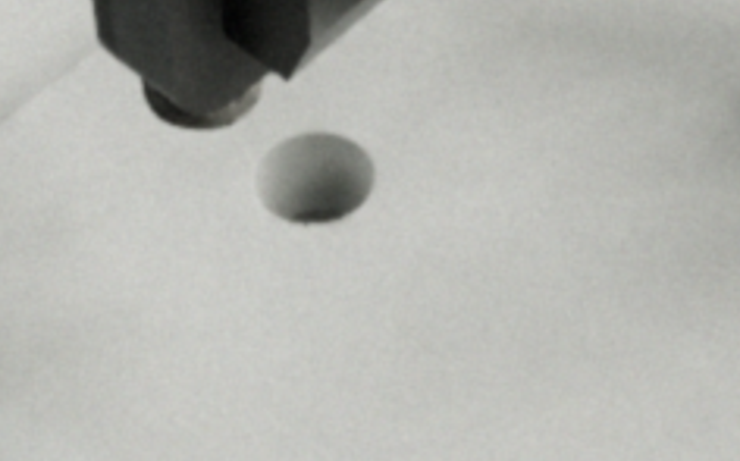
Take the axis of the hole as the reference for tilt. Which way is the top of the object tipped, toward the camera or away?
toward

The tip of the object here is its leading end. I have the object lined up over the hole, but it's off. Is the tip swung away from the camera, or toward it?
Away from the camera.

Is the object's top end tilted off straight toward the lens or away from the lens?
Toward the lens, 6 degrees.

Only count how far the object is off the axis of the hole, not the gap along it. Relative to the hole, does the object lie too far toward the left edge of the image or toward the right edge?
It lies too far toward the left edge.

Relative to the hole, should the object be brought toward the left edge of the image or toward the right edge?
It should be brought toward the right edge.

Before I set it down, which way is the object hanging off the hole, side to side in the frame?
Left

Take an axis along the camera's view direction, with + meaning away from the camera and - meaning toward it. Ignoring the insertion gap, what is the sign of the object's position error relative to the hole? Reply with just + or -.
-

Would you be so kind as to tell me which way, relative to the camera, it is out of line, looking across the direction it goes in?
Toward the camera

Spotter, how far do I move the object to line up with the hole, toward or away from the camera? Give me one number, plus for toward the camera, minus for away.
-8 mm
